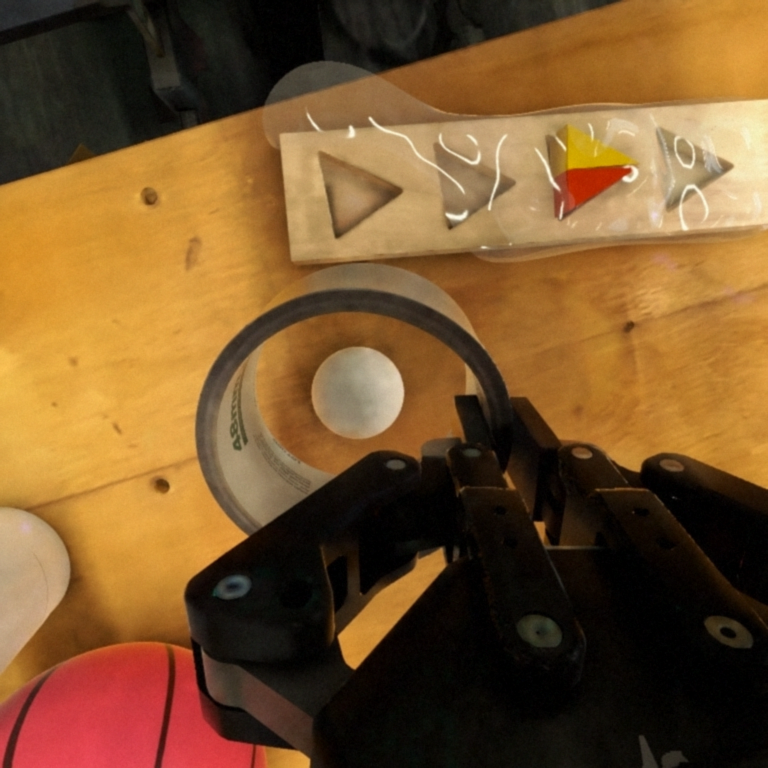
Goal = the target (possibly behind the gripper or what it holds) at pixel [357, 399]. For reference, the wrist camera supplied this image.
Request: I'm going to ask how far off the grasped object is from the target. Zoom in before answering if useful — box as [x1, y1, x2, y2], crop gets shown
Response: [130, 200, 500, 570]
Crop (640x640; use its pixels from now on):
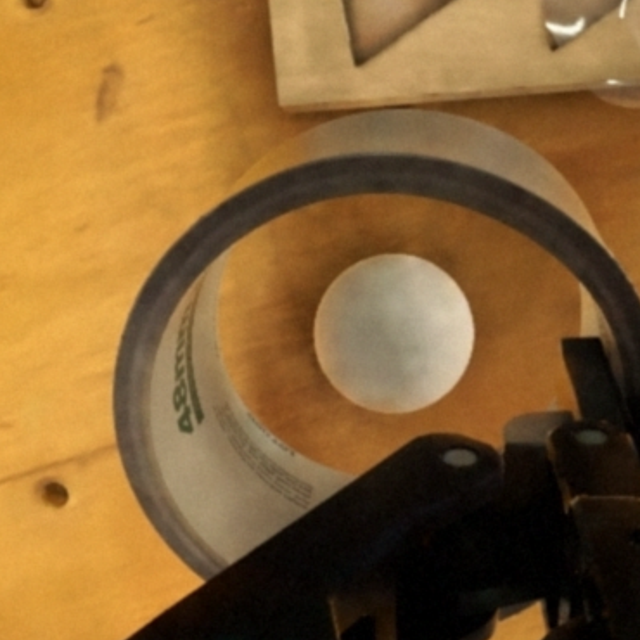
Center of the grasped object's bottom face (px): [396, 318]
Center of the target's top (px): [394, 344]
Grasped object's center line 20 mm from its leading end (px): [390, 354]
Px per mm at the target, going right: 4.3
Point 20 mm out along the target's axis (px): [393, 357]
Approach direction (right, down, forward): [-0.05, -0.11, 0.99]
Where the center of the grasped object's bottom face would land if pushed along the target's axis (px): [396, 311]
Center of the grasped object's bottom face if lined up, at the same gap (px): [394, 353]
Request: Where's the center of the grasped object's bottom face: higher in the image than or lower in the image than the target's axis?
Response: Higher
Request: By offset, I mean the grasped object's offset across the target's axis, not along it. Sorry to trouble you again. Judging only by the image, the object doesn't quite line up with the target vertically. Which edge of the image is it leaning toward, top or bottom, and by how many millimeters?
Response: Top, 7.5 mm
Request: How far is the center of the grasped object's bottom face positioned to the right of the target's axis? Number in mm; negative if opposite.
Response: 0.6
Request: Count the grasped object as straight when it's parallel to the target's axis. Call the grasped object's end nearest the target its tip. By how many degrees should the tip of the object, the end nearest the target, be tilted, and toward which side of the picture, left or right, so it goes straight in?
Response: 3° to the left
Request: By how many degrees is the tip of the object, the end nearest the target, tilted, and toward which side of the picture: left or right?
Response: 3° to the right
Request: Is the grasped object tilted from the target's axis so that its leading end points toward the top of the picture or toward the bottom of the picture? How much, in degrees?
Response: Up, 14 deg
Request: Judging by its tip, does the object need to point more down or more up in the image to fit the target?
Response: down
